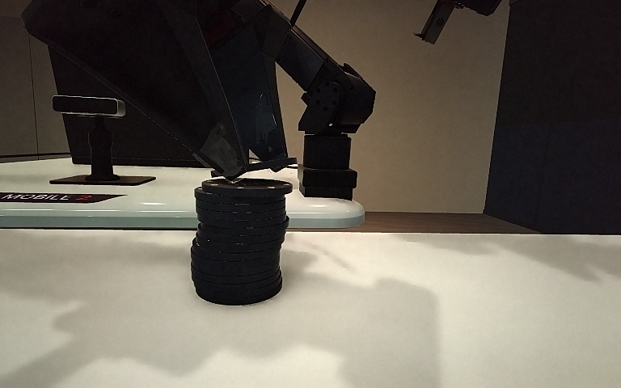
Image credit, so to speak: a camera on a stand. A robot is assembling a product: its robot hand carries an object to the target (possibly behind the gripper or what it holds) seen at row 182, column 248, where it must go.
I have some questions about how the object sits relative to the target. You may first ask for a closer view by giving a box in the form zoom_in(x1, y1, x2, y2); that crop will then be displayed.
zoom_in(150, 90, 350, 290)
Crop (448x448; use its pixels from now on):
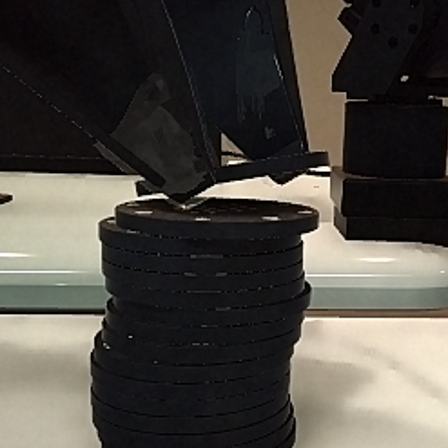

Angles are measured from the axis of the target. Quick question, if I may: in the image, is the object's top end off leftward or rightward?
It is off 11° leftward.

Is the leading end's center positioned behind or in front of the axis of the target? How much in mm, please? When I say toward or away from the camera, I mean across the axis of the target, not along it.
Can't tell exactly from this view: somewhere between 3 mm in front and 10 mm behind. I'd look again from closer, or from another side.

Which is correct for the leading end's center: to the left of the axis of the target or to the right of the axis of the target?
Right

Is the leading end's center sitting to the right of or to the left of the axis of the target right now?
Right

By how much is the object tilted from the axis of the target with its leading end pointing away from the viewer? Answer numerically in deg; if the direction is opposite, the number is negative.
-5

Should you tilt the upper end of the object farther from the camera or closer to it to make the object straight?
closer
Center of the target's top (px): (219, 208)
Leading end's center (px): (235, 181)
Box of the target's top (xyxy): [114, 197, 319, 222]
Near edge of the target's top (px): (218, 222)
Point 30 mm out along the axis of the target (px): (222, 49)
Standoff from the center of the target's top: 5 mm
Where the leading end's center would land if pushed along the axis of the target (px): (235, 205)
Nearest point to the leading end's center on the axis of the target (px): (220, 183)
